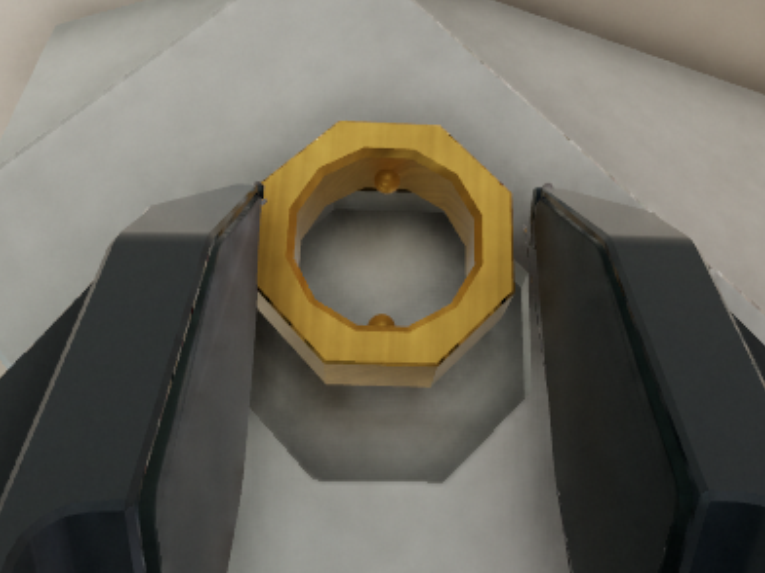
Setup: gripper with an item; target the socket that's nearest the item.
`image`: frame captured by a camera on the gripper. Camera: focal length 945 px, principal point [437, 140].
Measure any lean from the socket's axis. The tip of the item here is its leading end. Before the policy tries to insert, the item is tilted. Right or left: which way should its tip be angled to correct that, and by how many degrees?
Right, 1.9 degrees

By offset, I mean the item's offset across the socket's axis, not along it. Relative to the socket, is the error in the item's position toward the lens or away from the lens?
Away from the lens
